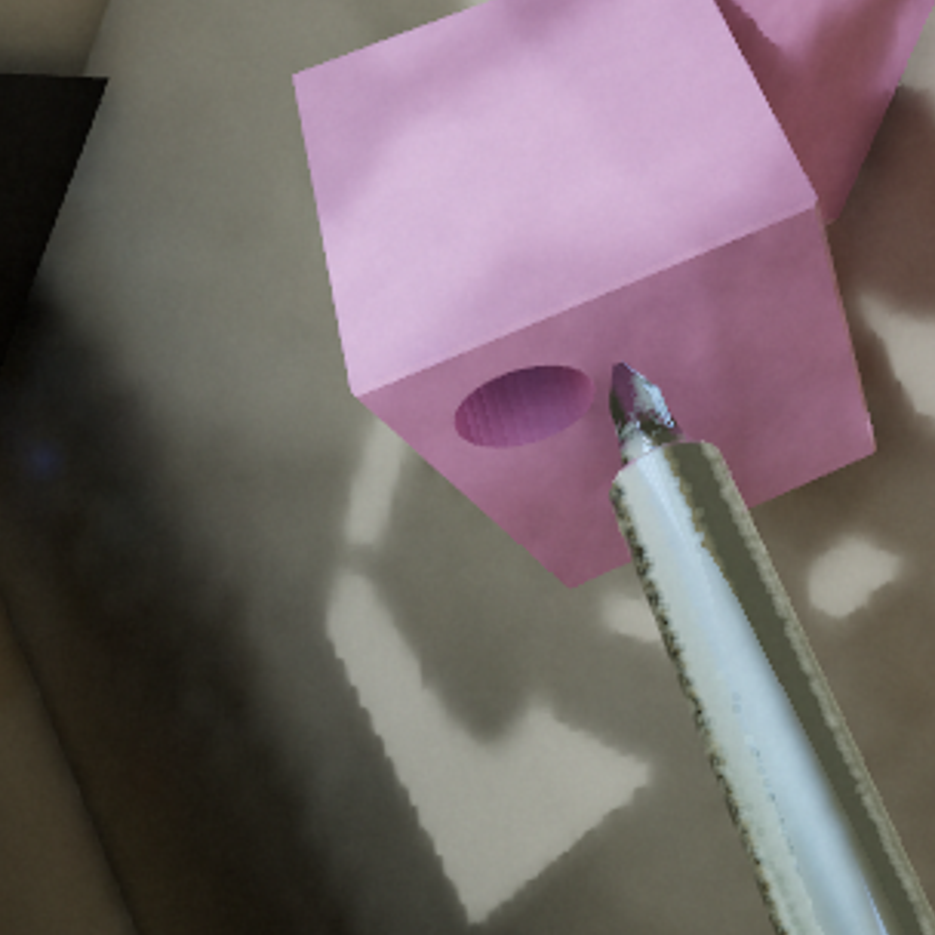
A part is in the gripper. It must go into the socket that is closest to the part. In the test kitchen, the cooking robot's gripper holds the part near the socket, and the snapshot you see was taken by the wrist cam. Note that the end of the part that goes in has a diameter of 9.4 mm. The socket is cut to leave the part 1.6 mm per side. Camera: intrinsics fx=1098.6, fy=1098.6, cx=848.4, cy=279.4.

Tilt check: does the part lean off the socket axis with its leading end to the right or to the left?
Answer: left
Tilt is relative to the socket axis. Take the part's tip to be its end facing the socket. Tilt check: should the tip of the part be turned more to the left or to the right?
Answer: right
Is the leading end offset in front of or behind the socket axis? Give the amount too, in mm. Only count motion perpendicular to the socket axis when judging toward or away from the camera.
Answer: in front, 8 mm
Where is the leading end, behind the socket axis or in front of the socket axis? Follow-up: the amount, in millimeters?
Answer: in front, 8 mm
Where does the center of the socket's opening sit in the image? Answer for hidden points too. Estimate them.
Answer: (526, 407)
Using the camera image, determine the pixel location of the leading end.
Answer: (618, 365)
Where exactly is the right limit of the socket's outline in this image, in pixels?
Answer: (594, 385)
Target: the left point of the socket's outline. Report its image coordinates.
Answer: (455, 430)
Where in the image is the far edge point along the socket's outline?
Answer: (539, 440)
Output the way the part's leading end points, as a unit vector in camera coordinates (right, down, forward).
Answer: [-0.44, -0.72, 0.53]
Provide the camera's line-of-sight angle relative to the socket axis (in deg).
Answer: 57.8 degrees
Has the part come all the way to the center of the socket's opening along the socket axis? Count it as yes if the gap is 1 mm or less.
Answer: no
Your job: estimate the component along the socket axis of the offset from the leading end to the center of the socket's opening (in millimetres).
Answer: 4 mm
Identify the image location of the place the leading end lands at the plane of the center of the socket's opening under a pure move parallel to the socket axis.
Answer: (606, 330)
